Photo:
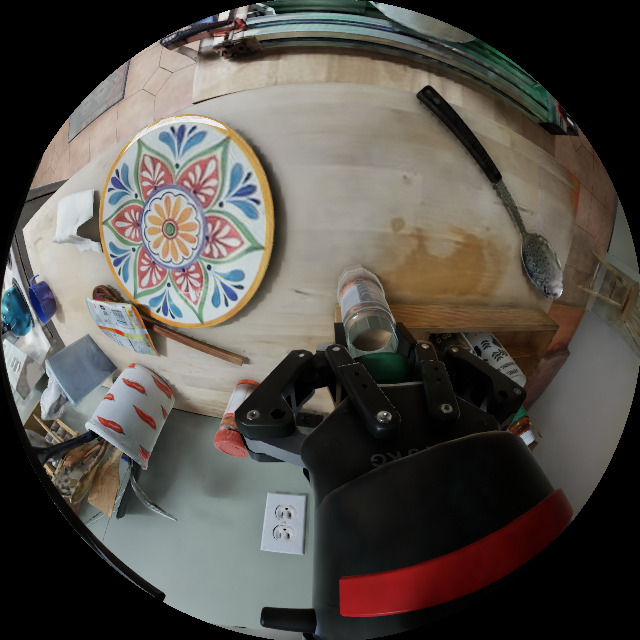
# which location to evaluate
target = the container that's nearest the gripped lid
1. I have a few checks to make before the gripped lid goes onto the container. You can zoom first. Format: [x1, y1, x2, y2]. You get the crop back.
[330, 300, 440, 410]
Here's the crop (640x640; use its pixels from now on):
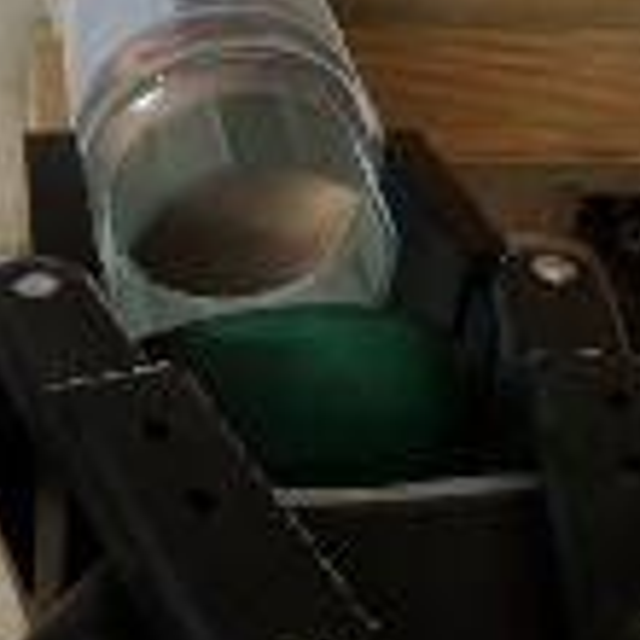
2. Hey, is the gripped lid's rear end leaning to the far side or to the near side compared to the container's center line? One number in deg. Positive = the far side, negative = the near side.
25
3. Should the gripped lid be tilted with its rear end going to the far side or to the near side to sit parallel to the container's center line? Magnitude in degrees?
25 deg to the near side
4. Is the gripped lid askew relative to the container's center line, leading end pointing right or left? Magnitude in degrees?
8 deg right
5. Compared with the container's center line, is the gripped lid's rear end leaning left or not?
Yes
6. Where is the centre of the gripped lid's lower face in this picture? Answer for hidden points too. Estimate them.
[277, 373]
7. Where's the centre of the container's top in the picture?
[255, 277]
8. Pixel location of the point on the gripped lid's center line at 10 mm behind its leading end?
[283, 462]
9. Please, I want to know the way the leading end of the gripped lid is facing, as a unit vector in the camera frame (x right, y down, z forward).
[0.03, -0.86, 0.52]
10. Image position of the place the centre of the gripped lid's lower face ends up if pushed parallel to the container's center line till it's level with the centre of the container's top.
[254, 277]
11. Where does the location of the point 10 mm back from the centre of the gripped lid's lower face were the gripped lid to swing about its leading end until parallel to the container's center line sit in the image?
[292, 442]
